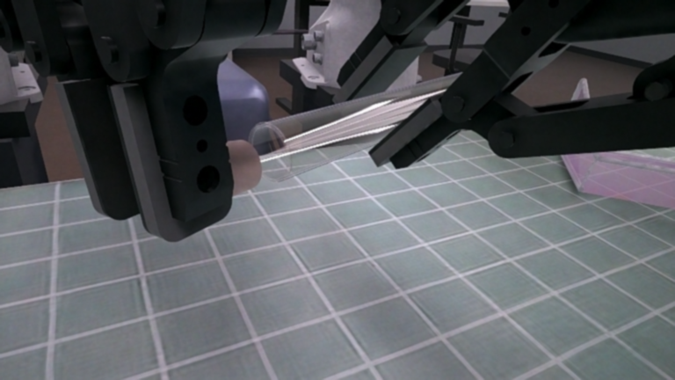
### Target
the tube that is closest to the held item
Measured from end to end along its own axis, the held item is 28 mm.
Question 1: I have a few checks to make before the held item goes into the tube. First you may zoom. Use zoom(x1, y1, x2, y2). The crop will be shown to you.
zoom(210, 120, 310, 220)
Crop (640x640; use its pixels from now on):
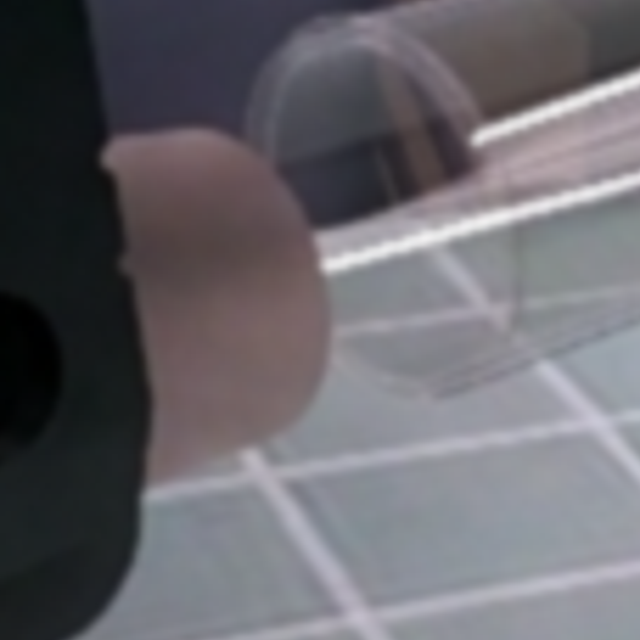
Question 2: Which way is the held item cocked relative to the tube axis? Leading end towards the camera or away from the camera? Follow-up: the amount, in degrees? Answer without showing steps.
away, 1°
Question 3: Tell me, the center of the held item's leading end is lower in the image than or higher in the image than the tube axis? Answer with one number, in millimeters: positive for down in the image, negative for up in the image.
+1
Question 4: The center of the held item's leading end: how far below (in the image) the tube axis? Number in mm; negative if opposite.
+1
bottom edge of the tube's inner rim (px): (425, 382)
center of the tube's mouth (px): (369, 217)
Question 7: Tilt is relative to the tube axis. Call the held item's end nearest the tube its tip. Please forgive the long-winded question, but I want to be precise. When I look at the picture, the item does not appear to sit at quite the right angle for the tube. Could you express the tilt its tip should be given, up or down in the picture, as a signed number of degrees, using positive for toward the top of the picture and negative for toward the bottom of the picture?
+3°
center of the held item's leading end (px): (234, 283)
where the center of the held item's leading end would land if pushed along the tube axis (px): (313, 258)
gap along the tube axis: 5 mm
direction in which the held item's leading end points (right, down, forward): [0.66, -0.25, 0.71]
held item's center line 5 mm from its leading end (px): (150, 305)
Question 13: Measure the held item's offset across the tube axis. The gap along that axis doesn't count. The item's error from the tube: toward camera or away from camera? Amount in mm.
Away from camera, 5 mm.
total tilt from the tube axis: 3°
